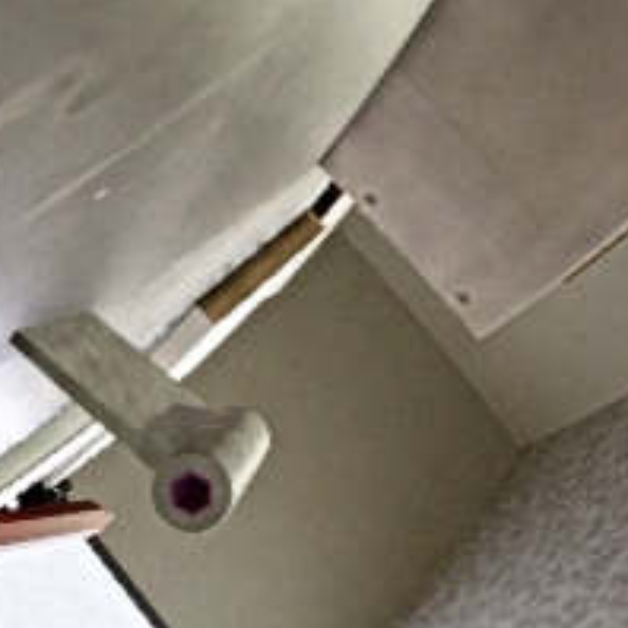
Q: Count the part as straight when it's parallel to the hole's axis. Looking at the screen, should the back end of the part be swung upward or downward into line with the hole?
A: downward
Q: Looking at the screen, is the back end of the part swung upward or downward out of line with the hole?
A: upward
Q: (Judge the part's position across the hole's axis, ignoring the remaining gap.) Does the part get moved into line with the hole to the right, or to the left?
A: right
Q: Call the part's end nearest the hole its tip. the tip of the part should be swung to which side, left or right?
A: left
